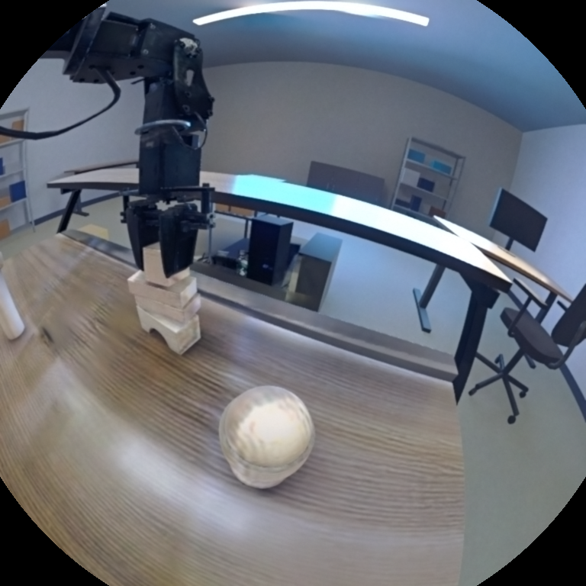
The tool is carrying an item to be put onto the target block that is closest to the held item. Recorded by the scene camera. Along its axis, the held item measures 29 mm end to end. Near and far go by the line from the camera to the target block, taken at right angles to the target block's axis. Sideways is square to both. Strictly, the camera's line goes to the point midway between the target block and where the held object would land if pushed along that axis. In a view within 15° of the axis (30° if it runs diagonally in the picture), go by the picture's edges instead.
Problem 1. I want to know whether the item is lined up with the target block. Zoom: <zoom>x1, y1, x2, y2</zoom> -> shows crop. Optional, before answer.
<zoom>90, 220, 240, 370</zoom>
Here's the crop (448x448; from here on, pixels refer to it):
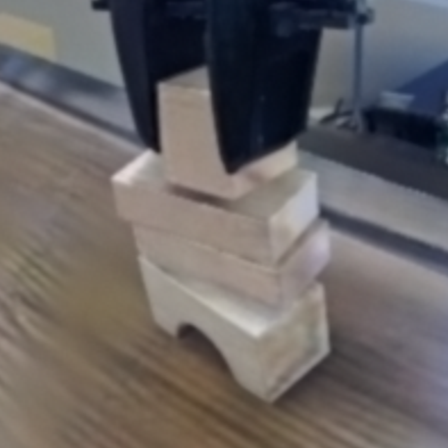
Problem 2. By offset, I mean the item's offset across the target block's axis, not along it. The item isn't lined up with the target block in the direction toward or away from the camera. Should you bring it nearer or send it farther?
Farther
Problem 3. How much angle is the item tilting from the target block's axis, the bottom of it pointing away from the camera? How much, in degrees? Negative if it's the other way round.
-8
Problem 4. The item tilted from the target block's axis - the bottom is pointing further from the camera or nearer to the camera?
Nearer
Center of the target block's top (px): (210, 174)
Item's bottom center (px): (231, 173)
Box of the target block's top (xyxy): [110, 136, 317, 222]
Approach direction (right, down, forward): [-0.17, 0.83, 0.53]
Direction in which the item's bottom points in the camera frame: [-0.10, 0.90, 0.43]
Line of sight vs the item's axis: 69°
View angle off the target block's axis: 61°
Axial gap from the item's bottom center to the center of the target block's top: 0.0041 m
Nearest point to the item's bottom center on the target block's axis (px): (208, 162)
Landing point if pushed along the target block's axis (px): (232, 185)
